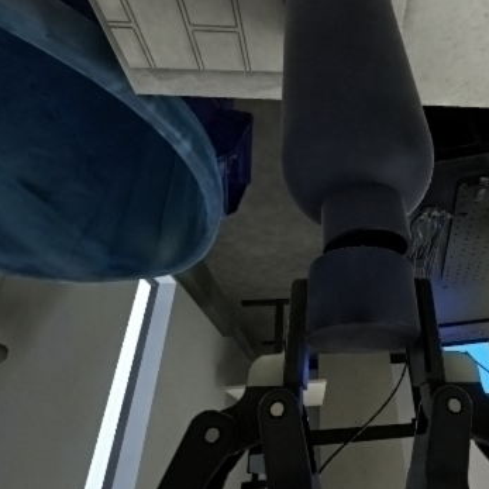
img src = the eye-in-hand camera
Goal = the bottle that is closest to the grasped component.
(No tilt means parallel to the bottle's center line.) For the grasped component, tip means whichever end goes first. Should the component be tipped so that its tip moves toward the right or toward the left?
Its tip should move toward the left.
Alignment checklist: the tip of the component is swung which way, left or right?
right
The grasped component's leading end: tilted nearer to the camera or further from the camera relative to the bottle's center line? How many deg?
1° further
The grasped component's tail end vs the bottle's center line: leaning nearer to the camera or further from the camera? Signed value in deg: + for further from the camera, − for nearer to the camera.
-1
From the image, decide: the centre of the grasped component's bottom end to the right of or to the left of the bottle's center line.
left
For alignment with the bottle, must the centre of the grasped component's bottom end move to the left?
no
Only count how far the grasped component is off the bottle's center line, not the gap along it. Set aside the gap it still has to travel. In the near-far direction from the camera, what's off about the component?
It's too far from the camera.
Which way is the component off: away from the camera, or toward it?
away
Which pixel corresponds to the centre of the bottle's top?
(368, 251)
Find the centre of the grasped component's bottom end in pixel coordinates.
(360, 272)
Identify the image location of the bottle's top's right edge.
(413, 246)
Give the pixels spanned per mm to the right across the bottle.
2.5
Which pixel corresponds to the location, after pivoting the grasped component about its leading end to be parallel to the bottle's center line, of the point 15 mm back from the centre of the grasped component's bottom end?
(363, 307)
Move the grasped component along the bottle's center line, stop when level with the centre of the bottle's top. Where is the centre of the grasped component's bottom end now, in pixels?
(358, 256)
